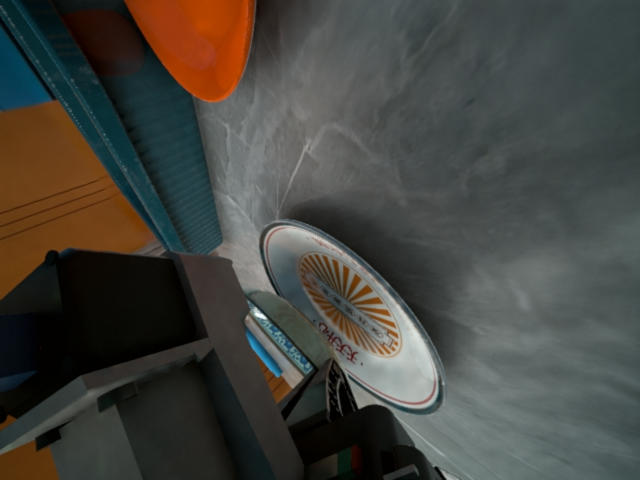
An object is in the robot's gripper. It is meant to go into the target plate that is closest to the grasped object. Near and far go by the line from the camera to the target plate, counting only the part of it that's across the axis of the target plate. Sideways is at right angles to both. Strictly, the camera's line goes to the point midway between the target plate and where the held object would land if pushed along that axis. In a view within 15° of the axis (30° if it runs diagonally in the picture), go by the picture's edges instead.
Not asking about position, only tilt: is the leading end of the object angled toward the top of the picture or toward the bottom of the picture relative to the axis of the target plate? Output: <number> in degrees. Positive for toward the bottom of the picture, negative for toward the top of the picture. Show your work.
Leading end at (306,328)
20 mm back along its center line: (290,346)
If it were straight, that would be at (289,345)
The difference has a component of 1.4 px toward the bottom of the picture
At about 1.2 px/mm, that's 1.4 / 1.2 = 1.2 mm
Its rear end leans asin(1.2 / 20) = 3° that way, so its leading end points toward the top of the picture
So: -3
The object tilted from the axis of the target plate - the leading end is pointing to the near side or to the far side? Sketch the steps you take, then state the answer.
If it were straight, the object would be seen about 75° from end-on
It's seen about 80° from end-on
Its rear end leans 80 - 75 = 5° to the far side, so its leading end points to the near side
So: near side
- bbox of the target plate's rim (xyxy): [260, 224, 440, 412]
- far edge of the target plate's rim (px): (308,337)
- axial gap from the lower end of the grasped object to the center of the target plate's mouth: 9.6 mm
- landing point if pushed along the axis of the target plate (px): (313,321)
